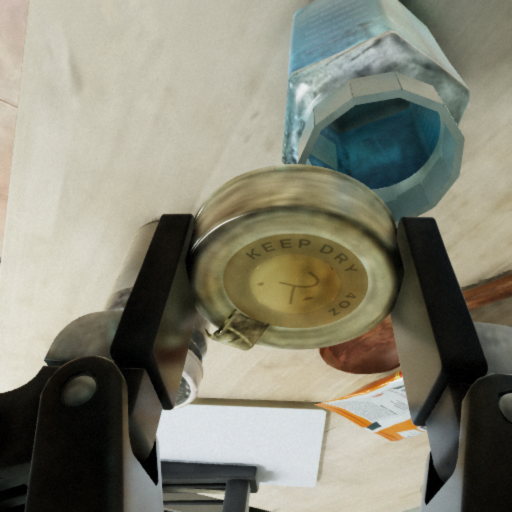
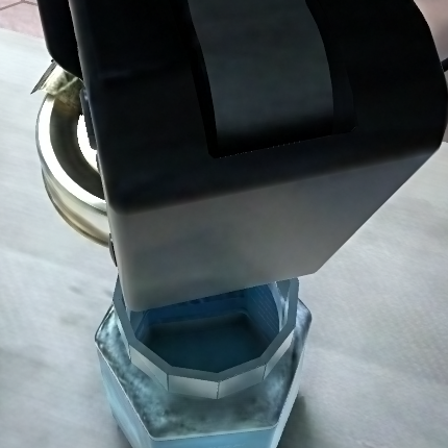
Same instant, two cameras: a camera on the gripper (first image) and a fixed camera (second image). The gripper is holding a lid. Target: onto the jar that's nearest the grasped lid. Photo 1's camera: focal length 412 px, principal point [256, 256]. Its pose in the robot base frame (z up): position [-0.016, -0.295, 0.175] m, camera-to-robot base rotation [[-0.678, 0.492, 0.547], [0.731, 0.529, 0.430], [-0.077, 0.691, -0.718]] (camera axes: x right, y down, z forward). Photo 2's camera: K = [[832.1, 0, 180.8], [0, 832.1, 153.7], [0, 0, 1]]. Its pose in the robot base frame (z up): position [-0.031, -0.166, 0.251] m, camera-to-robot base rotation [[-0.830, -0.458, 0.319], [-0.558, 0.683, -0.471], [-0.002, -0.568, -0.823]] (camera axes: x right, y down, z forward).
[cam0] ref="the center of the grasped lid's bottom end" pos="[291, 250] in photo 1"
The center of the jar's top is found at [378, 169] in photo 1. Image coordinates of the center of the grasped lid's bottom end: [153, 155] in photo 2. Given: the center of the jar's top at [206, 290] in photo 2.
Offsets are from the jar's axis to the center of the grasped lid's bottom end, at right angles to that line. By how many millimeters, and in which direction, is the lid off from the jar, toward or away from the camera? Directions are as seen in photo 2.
20.6 mm away from the camera
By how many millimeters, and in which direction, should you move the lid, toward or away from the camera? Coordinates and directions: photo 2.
20.6 mm toward the camera
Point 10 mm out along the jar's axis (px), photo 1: [383, 191]
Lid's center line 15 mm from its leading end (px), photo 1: [291, 299]
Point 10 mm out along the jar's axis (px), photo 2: [207, 270]
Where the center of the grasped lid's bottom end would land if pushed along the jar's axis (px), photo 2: [156, 212]
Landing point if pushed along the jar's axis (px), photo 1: [293, 191]
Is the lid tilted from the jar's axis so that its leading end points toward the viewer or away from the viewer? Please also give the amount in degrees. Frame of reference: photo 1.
Toward, 1°
